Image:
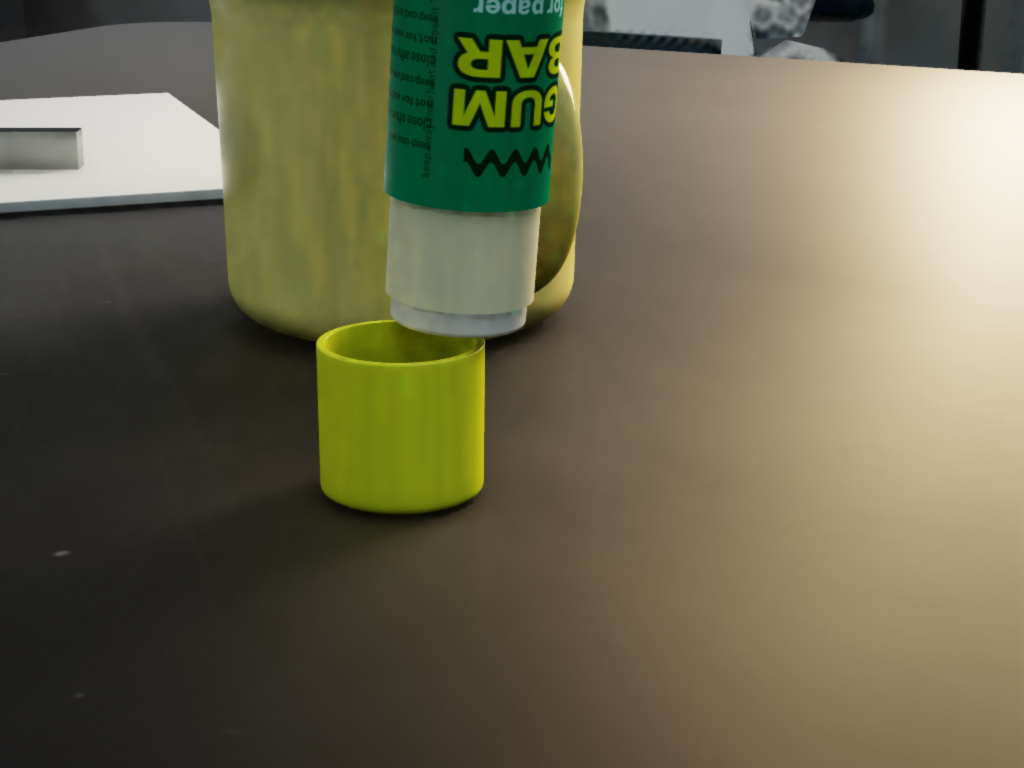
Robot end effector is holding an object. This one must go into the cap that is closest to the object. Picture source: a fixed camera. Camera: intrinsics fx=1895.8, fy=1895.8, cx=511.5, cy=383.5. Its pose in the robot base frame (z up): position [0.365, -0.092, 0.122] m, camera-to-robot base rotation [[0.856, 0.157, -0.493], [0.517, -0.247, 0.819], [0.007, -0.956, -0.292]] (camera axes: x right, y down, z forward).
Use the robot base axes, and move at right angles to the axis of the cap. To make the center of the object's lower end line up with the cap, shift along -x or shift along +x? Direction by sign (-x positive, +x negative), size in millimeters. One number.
+7.0
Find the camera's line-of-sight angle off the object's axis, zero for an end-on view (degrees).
74°
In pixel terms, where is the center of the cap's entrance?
[400, 341]
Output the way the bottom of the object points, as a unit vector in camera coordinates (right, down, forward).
[-0.07, 0.95, 0.31]
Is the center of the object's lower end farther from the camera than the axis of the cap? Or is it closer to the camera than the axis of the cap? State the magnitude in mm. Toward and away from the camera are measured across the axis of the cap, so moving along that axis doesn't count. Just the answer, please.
Farther, 3.1 mm
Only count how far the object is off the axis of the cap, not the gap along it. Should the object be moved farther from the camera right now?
No
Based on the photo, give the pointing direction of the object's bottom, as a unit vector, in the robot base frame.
[-0.06, -0.02, -1.00]
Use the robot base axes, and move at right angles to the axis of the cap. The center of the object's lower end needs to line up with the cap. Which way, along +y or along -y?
-y
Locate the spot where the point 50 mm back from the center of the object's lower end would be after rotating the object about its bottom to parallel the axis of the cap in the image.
[457, 44]
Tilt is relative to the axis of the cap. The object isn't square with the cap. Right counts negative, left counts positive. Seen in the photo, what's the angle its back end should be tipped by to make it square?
4°
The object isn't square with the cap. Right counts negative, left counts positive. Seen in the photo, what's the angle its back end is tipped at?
-4°
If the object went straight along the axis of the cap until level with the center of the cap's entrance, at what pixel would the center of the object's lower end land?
[457, 336]
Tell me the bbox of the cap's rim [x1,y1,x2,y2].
[325, 321, 476, 362]
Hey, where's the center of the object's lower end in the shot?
[457, 319]
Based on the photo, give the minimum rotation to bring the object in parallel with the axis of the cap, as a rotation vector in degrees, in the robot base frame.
[1, -4, 0]
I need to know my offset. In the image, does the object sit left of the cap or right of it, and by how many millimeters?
Right of it, 10.4 mm
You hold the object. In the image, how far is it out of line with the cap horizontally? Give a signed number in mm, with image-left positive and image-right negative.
-10.4 mm
